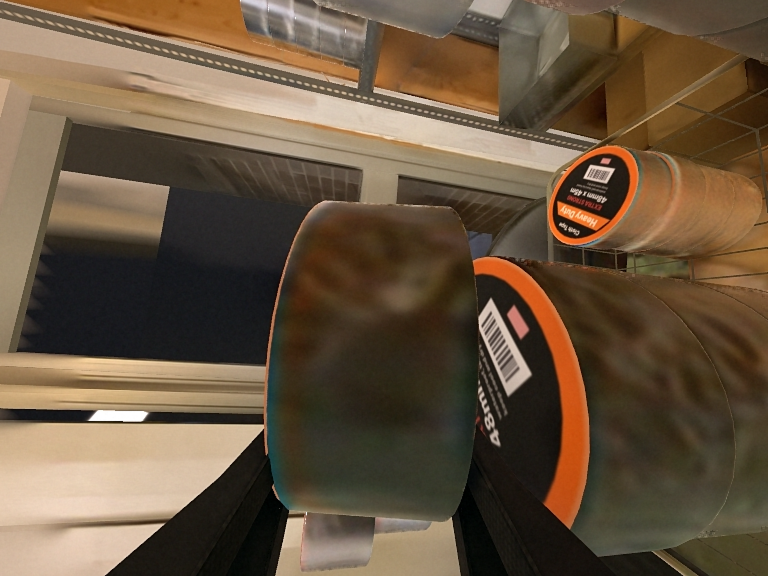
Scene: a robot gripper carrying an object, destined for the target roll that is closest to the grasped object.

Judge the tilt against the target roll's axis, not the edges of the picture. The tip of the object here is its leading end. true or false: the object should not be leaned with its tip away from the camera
false
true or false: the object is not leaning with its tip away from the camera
true
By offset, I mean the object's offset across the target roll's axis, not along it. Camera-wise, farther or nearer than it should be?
Nearer
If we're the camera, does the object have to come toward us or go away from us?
away from us
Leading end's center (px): (434, 346)
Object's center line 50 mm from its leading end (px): (330, 340)
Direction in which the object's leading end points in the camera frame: [1.00, 0.06, -0.02]
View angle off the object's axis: 79.6 degrees
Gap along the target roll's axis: 21.5 mm
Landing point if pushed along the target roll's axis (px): (475, 349)
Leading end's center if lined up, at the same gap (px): (429, 378)
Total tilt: 11.5 degrees
